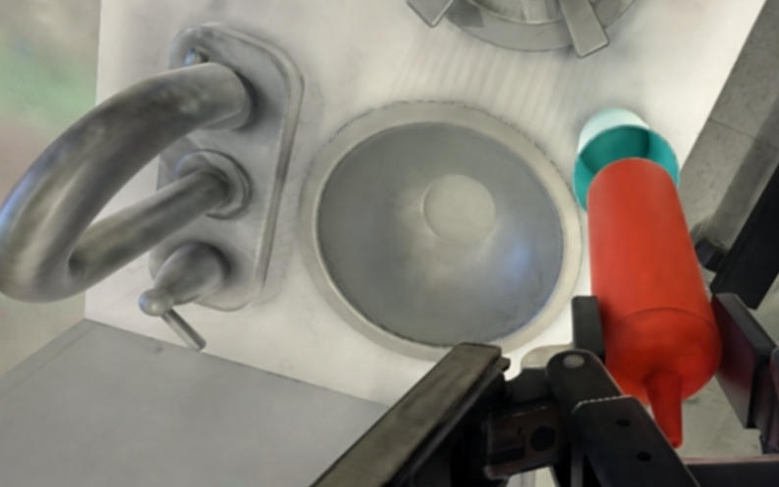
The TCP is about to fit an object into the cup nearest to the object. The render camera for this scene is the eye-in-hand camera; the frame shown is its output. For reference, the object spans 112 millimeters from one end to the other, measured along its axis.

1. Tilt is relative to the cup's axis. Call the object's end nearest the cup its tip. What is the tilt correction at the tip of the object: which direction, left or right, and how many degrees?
Left, 5°
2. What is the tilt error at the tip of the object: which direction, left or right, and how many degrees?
Right, 5°
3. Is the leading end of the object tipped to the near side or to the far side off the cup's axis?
near side
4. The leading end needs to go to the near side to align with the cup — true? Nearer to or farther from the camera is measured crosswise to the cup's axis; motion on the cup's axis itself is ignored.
no
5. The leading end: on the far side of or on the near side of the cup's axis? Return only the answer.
near side
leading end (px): [631, 196]
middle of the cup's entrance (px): [626, 179]
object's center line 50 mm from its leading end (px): [644, 278]
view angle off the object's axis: 31°
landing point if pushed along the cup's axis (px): [621, 166]
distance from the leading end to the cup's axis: 6.2 mm
